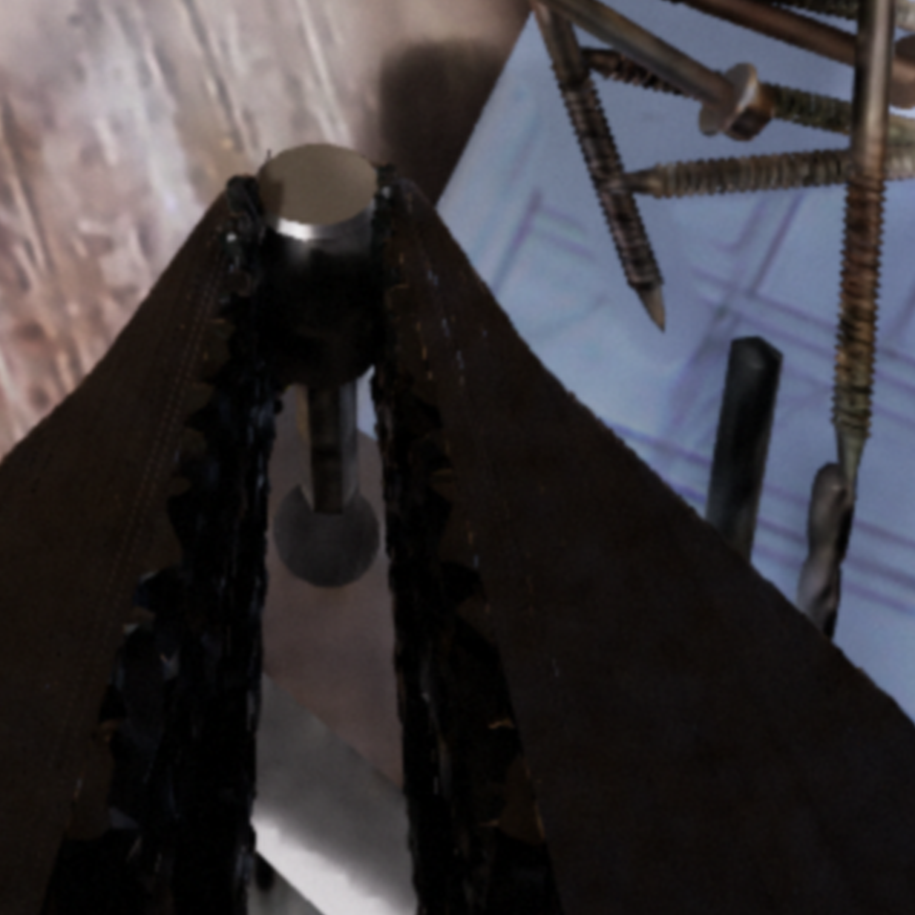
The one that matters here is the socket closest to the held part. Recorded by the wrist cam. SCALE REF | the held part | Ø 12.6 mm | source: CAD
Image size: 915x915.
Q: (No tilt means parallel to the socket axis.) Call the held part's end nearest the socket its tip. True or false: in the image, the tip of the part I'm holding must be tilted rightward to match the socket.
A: False
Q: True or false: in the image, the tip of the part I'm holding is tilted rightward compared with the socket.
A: True
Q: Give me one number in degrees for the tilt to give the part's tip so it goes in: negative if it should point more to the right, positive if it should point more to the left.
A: +7°
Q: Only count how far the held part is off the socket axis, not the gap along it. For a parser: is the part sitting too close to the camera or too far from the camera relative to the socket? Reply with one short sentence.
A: It is too close to the camera.
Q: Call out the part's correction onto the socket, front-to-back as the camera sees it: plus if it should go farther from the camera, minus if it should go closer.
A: +3 mm
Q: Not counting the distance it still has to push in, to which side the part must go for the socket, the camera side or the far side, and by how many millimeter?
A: To the far side, 3 mm.
